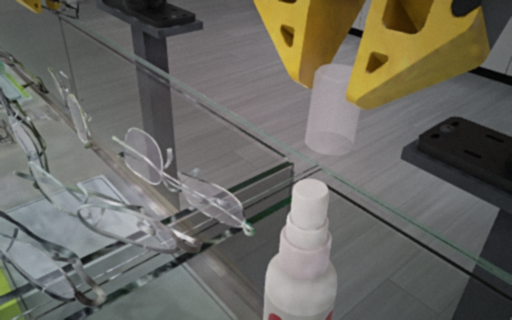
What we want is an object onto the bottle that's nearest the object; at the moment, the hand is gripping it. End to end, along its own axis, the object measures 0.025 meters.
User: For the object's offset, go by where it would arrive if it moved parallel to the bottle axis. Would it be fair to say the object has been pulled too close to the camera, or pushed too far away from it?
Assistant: pushed

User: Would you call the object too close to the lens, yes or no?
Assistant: No

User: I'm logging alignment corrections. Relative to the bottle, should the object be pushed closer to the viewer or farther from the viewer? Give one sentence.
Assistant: It should be pushed closer to the viewer.

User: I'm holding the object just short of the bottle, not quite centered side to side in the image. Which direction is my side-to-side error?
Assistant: Rightward.

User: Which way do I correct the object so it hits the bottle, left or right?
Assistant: left

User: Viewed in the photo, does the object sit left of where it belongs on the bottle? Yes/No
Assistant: No

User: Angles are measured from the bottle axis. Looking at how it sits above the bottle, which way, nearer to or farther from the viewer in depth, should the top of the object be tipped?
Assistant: Toward the viewer
